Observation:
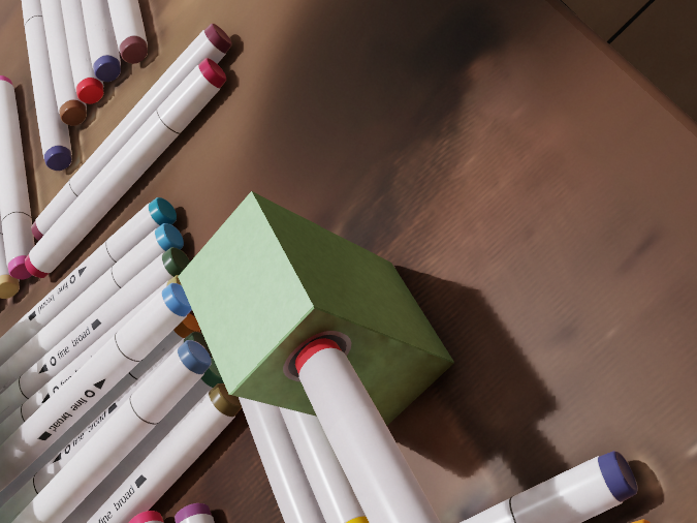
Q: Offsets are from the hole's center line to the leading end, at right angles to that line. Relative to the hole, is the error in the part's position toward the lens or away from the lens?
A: Toward the lens
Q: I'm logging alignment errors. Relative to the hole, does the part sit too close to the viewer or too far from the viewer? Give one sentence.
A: It sits too close to the viewer.
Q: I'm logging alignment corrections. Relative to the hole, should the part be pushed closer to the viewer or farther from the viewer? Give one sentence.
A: It should be pushed farther from the viewer.
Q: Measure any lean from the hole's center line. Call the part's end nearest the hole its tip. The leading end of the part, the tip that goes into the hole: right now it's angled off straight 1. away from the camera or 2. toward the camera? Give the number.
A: 1
